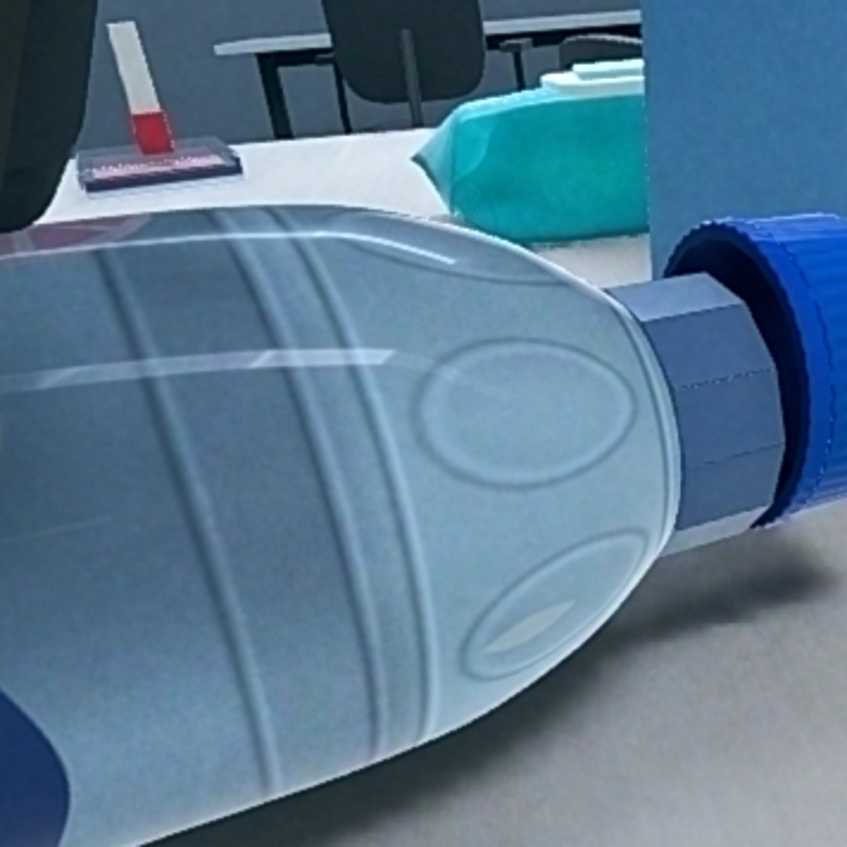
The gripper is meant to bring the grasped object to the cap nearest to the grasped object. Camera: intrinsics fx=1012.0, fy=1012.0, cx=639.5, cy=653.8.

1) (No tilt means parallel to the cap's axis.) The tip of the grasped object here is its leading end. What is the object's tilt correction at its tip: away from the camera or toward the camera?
The tip needs 3° toward the camera.
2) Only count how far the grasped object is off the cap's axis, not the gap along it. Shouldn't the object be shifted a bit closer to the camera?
Yes
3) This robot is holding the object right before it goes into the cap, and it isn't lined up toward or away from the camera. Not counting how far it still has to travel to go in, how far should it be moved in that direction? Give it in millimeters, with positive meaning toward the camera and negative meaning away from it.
+1.0 mm
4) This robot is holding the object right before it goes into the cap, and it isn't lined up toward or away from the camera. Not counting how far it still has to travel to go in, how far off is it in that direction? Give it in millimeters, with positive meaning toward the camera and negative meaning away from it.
-1.0 mm
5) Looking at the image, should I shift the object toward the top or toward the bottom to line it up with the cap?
Shift it toward the top of the image.
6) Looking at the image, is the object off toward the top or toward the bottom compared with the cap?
It's off toward the bottom of the image.
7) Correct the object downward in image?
No
